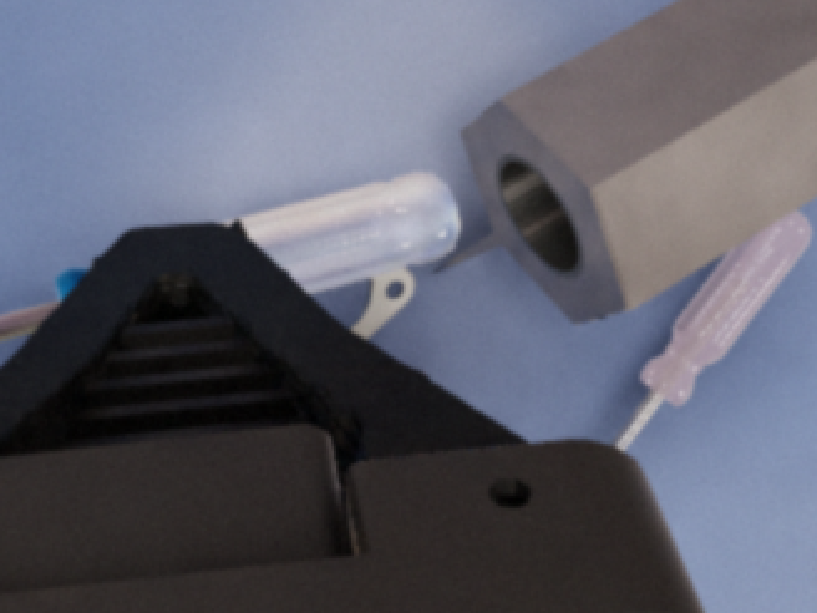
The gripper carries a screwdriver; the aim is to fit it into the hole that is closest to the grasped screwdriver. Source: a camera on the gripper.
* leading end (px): (451, 209)
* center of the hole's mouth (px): (538, 216)
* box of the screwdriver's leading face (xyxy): [436, 174, 467, 243]
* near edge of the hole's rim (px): (561, 205)
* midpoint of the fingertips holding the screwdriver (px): (182, 270)
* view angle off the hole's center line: 67 degrees
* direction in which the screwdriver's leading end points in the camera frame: [0.95, -0.23, 0.22]
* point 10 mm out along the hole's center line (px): (479, 251)
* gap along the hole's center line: 8.9 mm
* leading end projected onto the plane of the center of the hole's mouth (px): (503, 179)

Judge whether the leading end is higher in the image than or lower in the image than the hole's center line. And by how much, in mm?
higher, 6.8 mm

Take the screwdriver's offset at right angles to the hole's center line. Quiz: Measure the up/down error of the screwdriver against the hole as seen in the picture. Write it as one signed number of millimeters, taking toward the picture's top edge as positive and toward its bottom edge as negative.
+6.8 mm

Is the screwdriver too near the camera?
No

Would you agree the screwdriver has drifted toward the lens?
No

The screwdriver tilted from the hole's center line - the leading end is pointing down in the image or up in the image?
down

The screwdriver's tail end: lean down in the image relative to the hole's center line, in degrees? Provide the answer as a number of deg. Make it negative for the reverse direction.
-14
